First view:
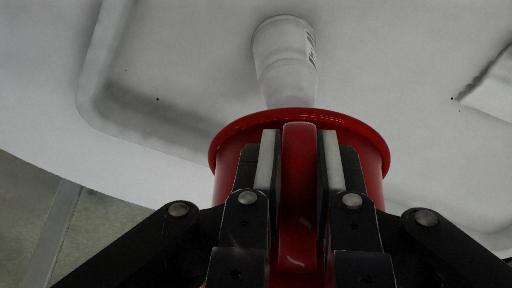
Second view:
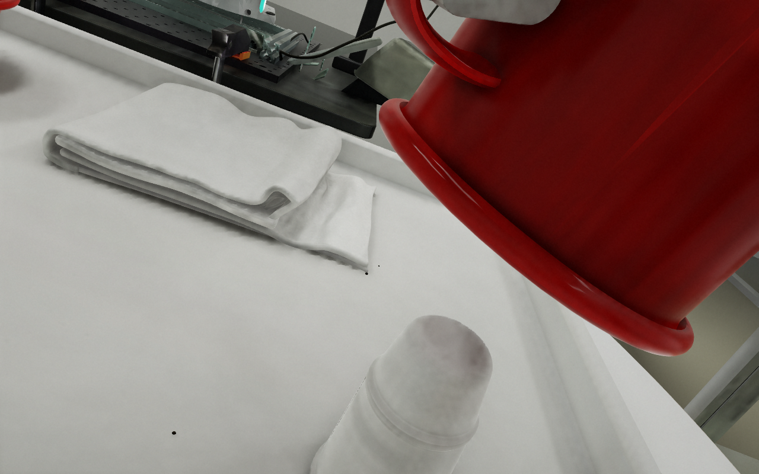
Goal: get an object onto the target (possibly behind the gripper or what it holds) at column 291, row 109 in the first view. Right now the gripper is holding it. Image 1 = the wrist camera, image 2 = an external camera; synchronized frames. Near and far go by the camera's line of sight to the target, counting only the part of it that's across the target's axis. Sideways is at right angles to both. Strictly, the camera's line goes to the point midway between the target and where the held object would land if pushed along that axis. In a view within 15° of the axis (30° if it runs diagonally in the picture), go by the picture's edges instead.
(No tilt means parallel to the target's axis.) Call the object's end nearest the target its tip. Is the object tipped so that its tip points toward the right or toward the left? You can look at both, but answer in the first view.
Its tip points toward the right.
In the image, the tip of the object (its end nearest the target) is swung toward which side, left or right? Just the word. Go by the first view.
right
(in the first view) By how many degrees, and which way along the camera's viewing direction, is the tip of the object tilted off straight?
11° toward the camera
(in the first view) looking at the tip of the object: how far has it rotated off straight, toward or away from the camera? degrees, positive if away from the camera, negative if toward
-11°
